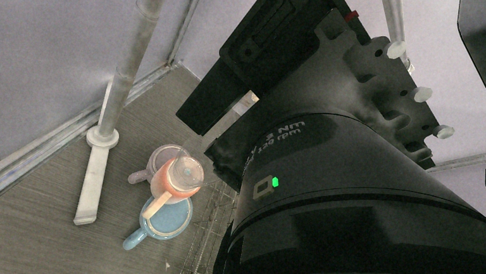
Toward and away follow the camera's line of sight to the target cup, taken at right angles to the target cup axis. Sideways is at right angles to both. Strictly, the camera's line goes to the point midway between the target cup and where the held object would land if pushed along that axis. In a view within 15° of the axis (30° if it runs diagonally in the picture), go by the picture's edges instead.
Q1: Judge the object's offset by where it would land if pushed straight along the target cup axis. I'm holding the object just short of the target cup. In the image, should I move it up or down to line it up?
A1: up
